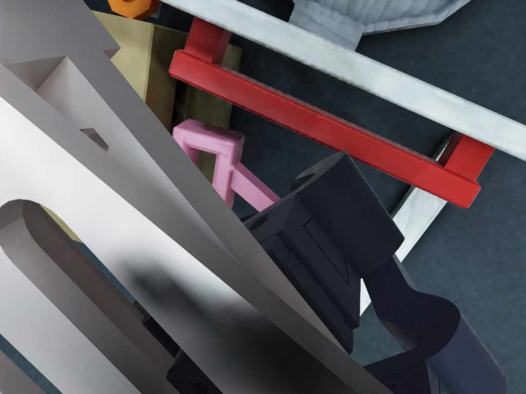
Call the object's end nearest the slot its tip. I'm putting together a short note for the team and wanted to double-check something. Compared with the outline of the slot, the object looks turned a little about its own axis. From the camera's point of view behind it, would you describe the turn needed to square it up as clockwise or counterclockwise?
Clockwise
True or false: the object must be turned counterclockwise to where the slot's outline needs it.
False
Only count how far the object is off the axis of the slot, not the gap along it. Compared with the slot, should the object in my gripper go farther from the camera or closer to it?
It should go farther from the camera.
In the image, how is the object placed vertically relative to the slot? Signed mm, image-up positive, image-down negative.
-14.9 mm
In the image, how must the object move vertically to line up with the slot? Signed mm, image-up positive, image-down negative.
+14.9 mm
